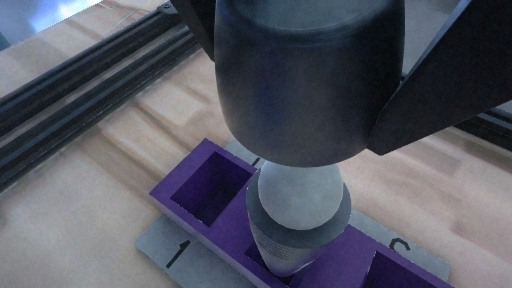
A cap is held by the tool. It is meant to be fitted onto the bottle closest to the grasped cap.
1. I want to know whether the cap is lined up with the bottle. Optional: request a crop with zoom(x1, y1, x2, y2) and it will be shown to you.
zoom(190, 0, 450, 260)
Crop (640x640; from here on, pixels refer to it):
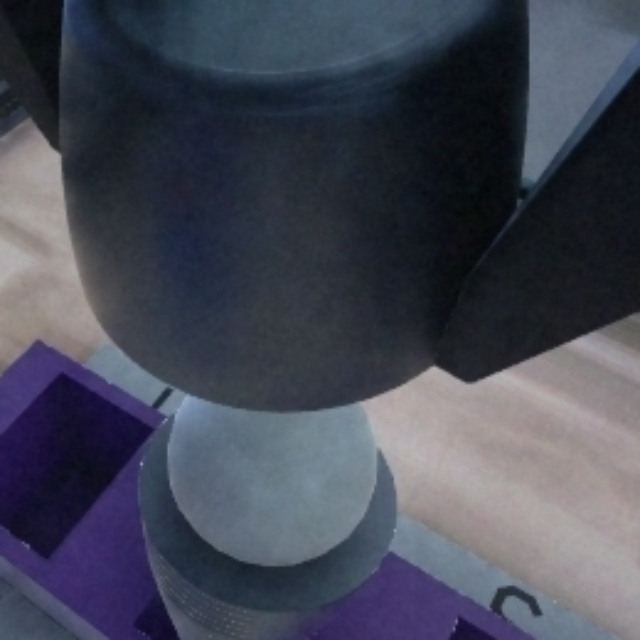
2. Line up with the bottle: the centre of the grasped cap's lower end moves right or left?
right
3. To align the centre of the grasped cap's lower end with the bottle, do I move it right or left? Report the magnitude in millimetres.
right, 4.0 mm
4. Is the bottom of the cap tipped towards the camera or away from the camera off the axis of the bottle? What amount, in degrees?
away, 10°
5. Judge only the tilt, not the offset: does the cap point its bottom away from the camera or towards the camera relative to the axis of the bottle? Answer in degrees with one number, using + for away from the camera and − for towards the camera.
10
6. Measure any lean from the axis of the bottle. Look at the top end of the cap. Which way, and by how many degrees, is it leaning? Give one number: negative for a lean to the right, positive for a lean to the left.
+4°
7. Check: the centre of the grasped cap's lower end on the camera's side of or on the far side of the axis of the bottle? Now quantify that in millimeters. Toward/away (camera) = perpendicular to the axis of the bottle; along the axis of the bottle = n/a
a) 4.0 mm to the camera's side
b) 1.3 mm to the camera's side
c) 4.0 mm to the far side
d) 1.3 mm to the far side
d
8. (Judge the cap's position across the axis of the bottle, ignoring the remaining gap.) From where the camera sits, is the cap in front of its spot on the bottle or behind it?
behind
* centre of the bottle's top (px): (281, 401)
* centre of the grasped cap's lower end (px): (279, 220)
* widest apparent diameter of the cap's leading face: 427 px
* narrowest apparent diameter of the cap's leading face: 340 px
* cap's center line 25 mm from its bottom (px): (284, 17)
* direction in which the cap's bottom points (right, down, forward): [0.13, 0.46, 0.88]
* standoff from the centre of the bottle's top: 33.1 mm
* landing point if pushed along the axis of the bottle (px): (255, 389)
